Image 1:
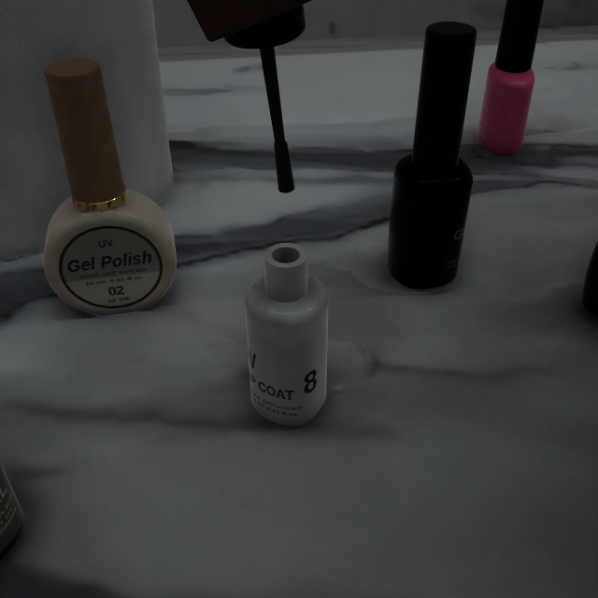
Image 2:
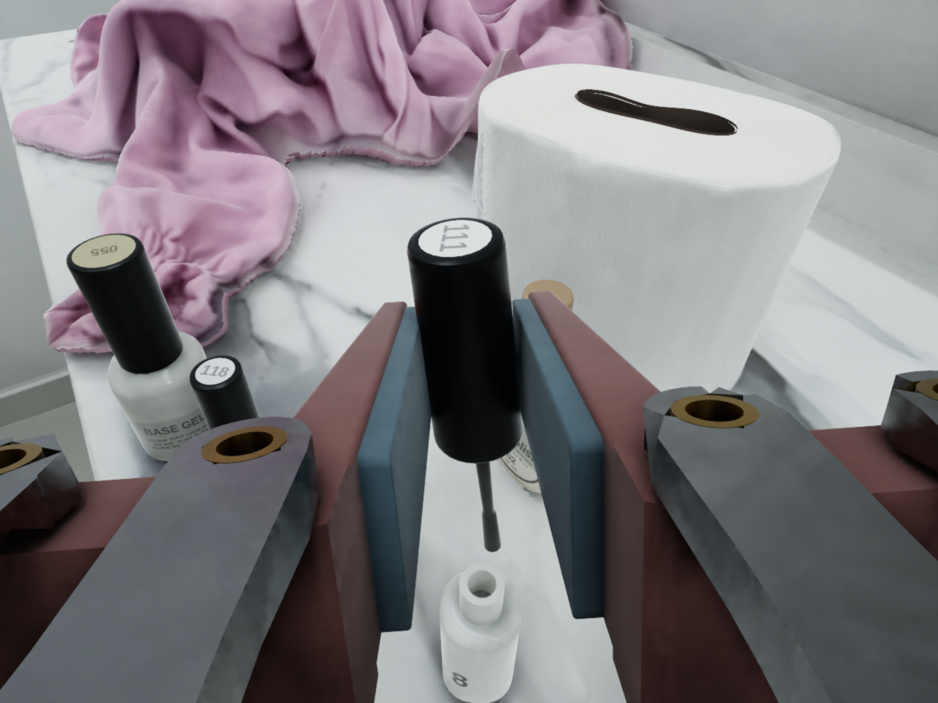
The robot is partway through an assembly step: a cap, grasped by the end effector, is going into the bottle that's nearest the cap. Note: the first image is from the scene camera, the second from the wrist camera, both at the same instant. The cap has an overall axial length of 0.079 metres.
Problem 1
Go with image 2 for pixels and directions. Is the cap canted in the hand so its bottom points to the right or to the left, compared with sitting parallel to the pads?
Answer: right
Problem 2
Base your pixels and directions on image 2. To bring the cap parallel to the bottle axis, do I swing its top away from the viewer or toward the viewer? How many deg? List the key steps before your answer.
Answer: If it were straight, the cap would be seen about 30° from end-on
It's seen about 34° from end-on
Its top leans 34 - 30 = 4° away from the viewer, so its bottom points toward the viewer
=> toward, 4°
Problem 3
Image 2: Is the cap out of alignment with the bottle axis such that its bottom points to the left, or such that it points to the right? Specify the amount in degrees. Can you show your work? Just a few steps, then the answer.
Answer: Bottom at (492, 544)
50 mm back along its center line: (472, 381)
If it were straight, that would be at (502, 393)
The difference has a component of 30.8 px to the left
At about 5.73 px/mm, that's 30.8 / 5.73 = 5.4 mm
Its top leans asin(5.4 / 50) = 6° that way, so its bottom points to the right
=> right, 6°
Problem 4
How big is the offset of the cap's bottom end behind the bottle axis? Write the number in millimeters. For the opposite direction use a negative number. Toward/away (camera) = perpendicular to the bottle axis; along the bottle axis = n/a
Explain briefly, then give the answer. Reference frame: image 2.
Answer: Image 2: bottom at (492, 544), bottle at (481, 583)
Image 1: bottom at (286, 188), bottle at (285, 255)
Let g be the gap along the axis, d the offset away from image 2's camera, and s the offset to the right in image 2
s ≈ 2.0 mm
In image 2 it looks 8.5 mm out along the axis: 0.45 g + 0.89 d - 0.01 s = 8.5
In image 1 it looks 16.0 mm out along the axis: 0.82 g + 0.29 d + 0.49 s = 16.0
Solving: g = 18.2 mm, d = 0.4 mm
=> 0.4
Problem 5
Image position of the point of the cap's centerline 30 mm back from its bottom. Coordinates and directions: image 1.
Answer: (269, 68)
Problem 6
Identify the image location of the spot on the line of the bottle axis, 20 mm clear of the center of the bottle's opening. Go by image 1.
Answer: (284, 185)
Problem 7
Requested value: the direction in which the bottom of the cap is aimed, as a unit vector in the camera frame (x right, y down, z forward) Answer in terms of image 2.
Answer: [0.09, 0.77, 0.63]
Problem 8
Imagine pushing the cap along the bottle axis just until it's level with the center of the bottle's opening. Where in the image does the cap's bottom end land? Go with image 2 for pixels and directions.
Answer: (490, 582)
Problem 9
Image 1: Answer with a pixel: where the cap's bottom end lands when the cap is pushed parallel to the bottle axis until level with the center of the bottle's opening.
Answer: (287, 250)
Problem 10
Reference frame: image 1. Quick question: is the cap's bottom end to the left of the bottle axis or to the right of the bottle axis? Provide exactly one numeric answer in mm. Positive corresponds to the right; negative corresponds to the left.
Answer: 0.6
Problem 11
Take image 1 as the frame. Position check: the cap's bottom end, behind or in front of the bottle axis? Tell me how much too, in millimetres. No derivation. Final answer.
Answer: behind, 2.0 mm
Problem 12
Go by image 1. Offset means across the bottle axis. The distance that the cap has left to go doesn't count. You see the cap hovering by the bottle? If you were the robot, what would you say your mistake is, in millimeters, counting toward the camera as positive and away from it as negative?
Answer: -2.0 mm
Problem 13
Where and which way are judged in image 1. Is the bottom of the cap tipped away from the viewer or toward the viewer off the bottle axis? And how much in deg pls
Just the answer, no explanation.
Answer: away, 4°
